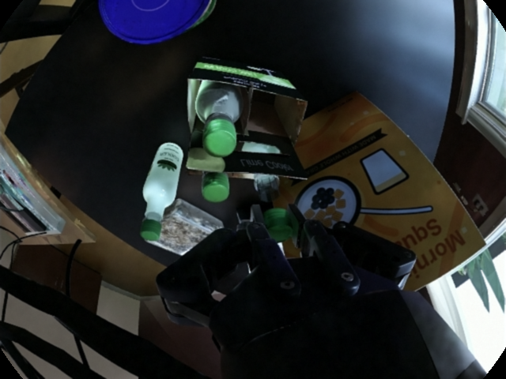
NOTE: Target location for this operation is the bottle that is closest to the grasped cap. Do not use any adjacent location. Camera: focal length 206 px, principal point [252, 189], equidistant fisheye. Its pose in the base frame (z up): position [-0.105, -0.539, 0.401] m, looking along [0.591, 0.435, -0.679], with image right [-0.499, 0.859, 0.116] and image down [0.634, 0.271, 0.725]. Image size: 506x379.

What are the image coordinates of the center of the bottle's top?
[269, 195]

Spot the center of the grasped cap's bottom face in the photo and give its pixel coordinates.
[274, 217]

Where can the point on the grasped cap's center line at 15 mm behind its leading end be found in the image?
[277, 232]

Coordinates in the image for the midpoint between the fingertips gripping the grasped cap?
[273, 215]

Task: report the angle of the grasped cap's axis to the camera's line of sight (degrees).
51°

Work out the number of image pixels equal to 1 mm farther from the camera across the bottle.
0.7

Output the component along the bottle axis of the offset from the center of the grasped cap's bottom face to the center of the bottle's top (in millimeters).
31.0 mm

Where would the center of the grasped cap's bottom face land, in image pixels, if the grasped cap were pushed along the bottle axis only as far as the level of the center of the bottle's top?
[268, 190]

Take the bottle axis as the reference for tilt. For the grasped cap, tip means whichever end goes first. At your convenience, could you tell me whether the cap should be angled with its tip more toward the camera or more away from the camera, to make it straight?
Toward

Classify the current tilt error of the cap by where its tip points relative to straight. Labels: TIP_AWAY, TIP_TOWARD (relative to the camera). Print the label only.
TIP_AWAY

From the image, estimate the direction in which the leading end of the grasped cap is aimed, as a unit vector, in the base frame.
[0.06, 0.07, -1.00]

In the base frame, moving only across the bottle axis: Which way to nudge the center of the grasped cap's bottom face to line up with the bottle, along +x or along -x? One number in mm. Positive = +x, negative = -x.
5.2

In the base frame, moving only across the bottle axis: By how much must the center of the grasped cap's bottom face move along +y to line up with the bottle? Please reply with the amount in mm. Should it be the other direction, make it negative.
4.8

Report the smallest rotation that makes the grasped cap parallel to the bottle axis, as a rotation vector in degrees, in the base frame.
[-4, 3, 0]

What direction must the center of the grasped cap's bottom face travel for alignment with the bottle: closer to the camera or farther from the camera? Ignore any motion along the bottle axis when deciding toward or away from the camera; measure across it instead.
farther

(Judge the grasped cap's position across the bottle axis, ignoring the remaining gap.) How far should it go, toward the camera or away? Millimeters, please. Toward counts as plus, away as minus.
-7.1 mm

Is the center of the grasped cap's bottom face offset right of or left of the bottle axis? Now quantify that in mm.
0.0 mm
